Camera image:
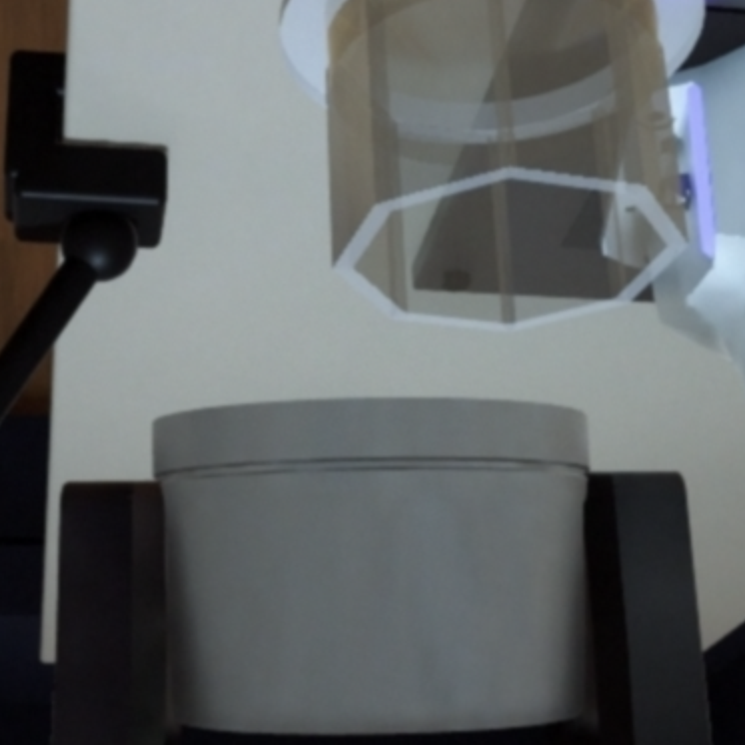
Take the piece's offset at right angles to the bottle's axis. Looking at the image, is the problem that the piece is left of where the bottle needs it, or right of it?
It's left of it.
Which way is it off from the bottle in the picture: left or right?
Left
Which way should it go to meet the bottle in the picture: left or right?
Right
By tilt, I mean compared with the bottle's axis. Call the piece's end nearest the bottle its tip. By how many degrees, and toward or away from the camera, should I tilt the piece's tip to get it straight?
16 degrees, away from the camera.
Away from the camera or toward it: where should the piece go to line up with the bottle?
Toward it
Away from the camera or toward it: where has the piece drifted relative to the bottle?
Away from it
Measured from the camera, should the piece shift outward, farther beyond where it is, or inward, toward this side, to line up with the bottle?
Inward
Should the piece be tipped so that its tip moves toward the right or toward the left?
Its tip should move toward the left.
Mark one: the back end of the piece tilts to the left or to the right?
left
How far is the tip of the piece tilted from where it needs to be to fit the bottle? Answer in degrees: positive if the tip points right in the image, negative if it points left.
+2°
